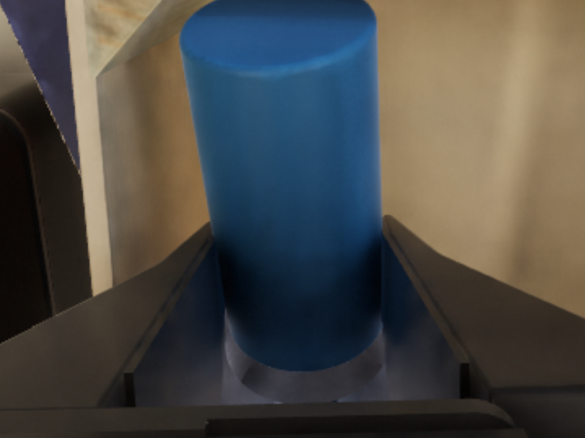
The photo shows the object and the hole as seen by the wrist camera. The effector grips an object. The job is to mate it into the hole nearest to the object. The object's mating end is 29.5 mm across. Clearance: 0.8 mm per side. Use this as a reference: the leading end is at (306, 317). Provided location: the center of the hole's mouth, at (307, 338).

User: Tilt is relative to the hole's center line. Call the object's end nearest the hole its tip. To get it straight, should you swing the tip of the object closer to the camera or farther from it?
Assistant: farther

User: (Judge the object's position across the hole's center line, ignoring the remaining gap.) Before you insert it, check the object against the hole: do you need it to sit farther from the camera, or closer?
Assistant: Closer
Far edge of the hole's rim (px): (301, 280)
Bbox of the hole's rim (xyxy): [225, 279, 390, 404]
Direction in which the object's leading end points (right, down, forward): [0.10, 0.78, 0.62]
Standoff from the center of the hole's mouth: 2 mm
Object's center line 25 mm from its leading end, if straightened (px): (295, 217)
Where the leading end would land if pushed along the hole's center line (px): (307, 326)
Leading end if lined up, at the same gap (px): (306, 329)
